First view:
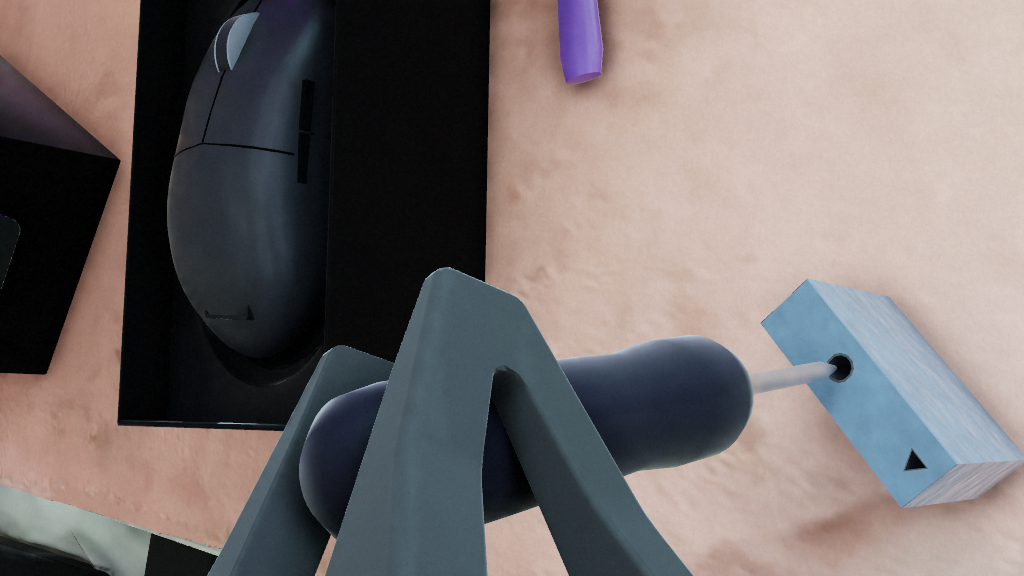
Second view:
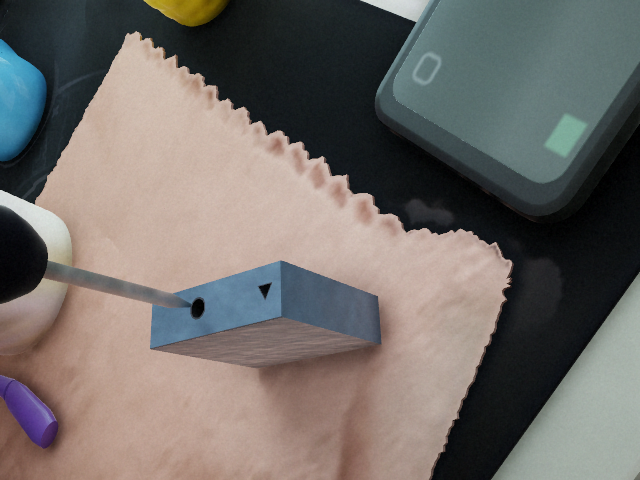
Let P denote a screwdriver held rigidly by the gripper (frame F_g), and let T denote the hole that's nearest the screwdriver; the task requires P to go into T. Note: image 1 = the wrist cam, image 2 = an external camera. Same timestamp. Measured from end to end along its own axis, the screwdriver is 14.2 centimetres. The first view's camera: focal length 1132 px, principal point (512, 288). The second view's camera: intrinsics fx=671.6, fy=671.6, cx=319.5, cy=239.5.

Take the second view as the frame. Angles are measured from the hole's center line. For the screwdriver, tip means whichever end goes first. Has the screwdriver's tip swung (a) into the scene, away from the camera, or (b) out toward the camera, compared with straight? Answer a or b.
a
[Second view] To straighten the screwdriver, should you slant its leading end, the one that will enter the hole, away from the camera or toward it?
toward
